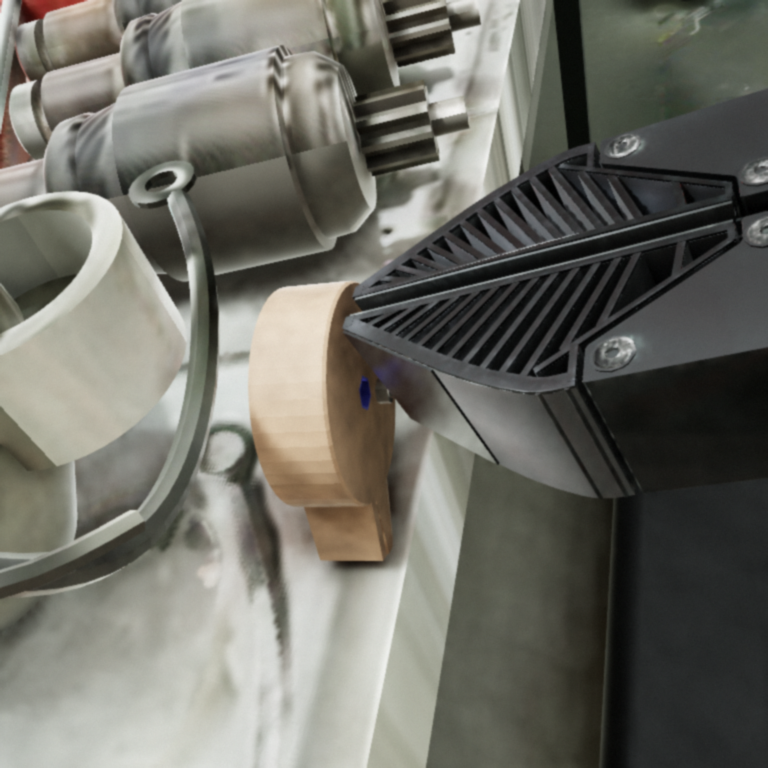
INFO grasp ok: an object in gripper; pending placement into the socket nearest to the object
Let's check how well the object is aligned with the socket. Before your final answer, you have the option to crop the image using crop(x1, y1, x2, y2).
crop(310, 360, 410, 460)
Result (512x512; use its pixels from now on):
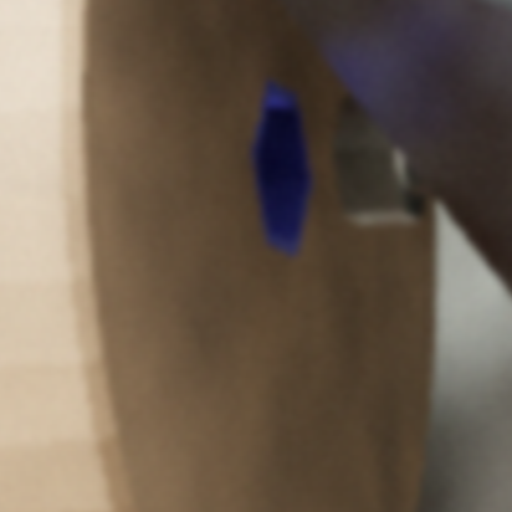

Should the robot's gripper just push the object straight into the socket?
Yes. It's lined up and straight, so push it straight in.

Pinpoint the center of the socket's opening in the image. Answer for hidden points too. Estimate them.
[282, 168]

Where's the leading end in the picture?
[351, 160]

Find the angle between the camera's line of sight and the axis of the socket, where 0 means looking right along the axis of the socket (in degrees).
72°

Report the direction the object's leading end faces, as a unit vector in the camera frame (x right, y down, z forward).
[-0.96, 0.04, 0.27]

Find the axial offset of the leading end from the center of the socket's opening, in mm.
2.7 mm

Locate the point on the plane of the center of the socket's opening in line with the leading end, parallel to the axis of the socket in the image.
[283, 163]

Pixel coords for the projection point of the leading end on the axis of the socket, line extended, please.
[350, 164]

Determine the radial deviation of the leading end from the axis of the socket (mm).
0.2 mm
